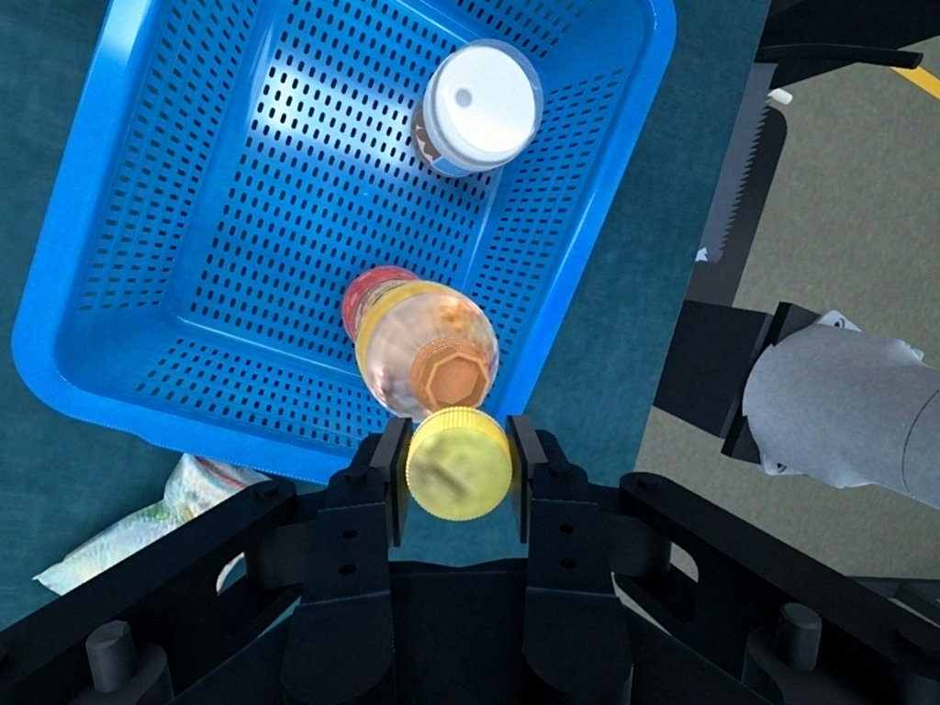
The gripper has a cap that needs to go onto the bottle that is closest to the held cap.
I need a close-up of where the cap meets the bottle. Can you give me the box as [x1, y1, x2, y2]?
[310, 330, 540, 560]
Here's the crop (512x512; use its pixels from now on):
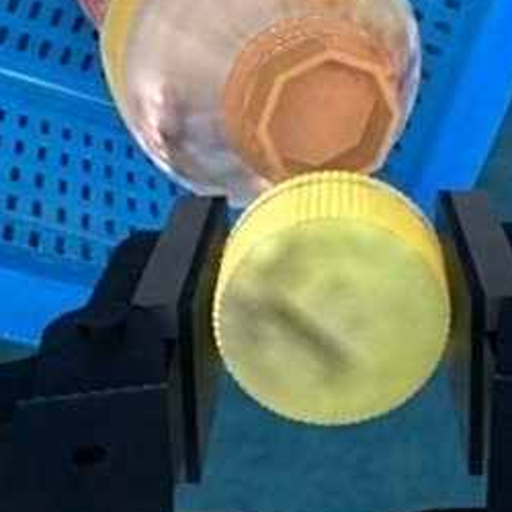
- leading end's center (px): [332, 275]
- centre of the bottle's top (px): [330, 122]
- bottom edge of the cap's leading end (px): [333, 376]
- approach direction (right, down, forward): [-0.29, -0.21, 0.93]
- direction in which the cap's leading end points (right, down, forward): [-0.03, -0.23, 0.97]
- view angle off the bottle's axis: 23 deg
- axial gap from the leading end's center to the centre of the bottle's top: 35.9 mm
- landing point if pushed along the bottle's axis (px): [273, 188]
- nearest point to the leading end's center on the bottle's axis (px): [401, 194]

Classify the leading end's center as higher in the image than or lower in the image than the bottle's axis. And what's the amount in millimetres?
lower, 10.7 mm

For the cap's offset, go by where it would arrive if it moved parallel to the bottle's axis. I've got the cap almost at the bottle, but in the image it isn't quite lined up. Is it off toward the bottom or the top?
bottom

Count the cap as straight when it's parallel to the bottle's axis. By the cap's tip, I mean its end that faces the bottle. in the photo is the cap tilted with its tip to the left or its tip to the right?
right

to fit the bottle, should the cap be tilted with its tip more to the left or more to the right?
left
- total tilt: 15 deg
